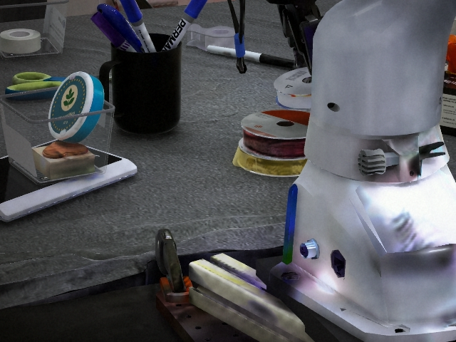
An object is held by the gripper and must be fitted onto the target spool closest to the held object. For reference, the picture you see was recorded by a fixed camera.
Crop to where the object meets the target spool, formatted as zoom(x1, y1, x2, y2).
zoom(170, 0, 410, 240)
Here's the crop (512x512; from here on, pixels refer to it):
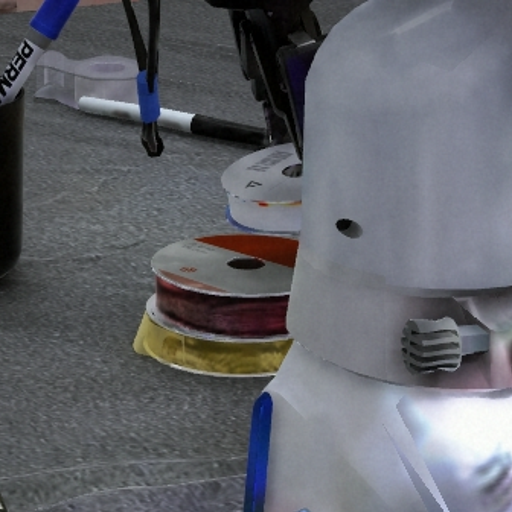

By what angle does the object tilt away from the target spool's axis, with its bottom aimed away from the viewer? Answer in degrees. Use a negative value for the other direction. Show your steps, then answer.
If it were straight, the object would be seen about 72° from end-on
It's seen about 68° from end-on
Its upper end leans 72 - 68 = 4° toward the viewer, so its bottom points away from the viewer
Answer: 4

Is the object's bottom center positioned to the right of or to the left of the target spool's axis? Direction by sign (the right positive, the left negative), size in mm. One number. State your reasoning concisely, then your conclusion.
Bottom at (304, 204), target spool at (246, 262)
Gap along the axis ≈ 33.7 mm
Pushed straight on, it lands at (303, 266)
Its miss has a component of 57.1 px to the right
Scale that way ≈ 1.93 px/mm
Offset = 57.1 / 1.93 = 29.6 mm
Answer: 29.6

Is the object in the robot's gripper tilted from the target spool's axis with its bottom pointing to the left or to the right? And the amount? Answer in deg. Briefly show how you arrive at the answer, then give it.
Bottom at (304, 204)
10 mm back along its center line: (302, 186)
If it were straight, that would be at (305, 186)
The difference has a component of 3.0 px to the left
At about 1.94 px/mm, that's 3.0 / 1.94 = 1.5 mm
Its upper end leans asin(1.5 / 10) = 9° that way, so its bottom points to the right
Answer: Right, 9 degrees

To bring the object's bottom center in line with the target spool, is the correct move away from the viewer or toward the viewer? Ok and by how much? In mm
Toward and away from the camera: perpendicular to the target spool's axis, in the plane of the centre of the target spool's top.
Can't tell exactly from this view: probably between 1.0 mm toward and 10.0 mm away. I'd look again from closer, or from another side.

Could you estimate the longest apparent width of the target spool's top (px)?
191 px

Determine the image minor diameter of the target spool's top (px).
61 px

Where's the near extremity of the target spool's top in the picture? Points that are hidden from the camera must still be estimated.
(244, 294)

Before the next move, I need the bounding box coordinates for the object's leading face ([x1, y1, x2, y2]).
[226, 174, 383, 235]

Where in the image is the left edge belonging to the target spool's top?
(150, 260)

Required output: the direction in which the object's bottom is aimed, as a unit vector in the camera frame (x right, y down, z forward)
[0.15, 0.90, 0.40]
